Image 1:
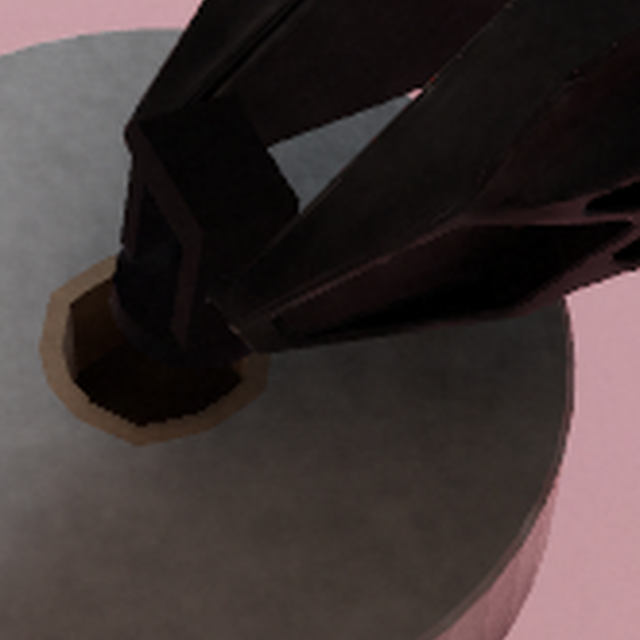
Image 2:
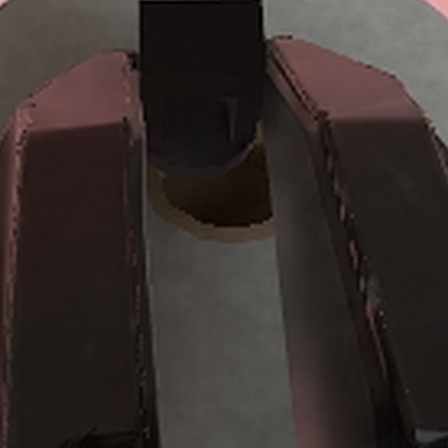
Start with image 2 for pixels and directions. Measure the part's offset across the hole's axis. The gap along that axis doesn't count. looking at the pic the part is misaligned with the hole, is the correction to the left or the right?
to the right
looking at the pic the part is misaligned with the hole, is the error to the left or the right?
to the left
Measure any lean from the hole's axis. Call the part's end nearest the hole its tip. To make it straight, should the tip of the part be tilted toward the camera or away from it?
The tip should be tilted 6.8° toward the camera.
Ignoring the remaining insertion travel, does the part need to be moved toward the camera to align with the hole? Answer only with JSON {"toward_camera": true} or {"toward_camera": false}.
{"toward_camera": false}
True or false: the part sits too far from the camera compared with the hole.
False
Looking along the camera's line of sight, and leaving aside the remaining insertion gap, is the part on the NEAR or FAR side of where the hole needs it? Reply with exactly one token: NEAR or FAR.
NEAR
